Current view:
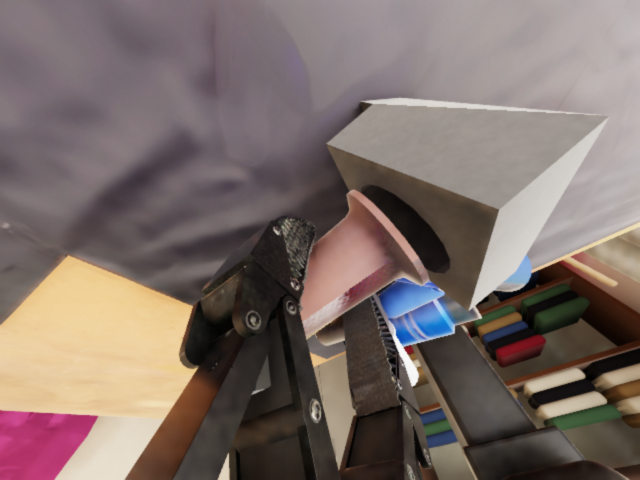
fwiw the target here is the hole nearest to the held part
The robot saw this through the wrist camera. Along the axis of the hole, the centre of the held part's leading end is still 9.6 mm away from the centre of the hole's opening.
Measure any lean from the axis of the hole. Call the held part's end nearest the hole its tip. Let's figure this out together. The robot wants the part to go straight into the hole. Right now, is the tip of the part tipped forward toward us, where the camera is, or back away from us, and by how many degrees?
Forward toward us, 6 degrees.

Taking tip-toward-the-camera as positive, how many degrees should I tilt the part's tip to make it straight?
-6 degrees

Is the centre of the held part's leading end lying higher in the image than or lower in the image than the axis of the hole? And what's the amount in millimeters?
3 mm higher

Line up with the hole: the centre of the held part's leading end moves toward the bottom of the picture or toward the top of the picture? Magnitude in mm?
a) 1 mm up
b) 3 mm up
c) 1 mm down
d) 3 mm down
d

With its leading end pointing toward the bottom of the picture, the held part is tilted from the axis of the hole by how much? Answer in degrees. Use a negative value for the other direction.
4

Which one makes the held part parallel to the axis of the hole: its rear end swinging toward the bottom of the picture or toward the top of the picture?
down
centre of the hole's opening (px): [398, 229]
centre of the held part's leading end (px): [385, 235]
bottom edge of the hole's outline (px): [441, 273]
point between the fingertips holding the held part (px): [330, 266]
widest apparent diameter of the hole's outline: 119 px
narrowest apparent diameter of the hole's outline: 40 px
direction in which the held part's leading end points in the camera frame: [0.78, -0.61, -0.12]
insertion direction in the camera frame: [0.76, -0.65, 0.00]
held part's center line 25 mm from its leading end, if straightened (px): [358, 258]
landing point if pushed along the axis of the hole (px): [396, 226]
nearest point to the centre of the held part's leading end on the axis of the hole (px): [387, 238]
